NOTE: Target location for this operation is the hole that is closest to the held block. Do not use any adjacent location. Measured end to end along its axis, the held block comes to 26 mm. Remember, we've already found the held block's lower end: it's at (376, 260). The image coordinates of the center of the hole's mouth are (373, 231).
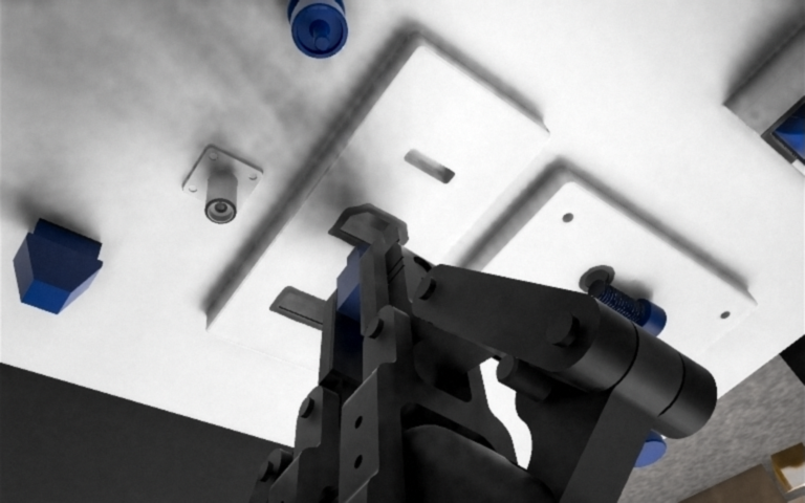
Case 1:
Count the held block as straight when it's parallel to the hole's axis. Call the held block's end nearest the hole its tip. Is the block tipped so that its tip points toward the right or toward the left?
Its tip points toward the right.

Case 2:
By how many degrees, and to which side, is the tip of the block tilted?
4° to the right

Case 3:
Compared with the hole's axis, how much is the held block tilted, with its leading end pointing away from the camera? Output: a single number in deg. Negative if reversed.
7

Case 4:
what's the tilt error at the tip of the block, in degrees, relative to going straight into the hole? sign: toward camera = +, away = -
-7°

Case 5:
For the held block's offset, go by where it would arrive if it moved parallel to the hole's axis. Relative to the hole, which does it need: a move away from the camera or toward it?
toward

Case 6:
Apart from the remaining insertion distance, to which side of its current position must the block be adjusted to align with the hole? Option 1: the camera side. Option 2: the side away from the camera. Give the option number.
1
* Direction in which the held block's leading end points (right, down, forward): [-0.07, -0.54, 0.84]
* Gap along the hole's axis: 5 mm
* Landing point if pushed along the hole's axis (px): (374, 250)
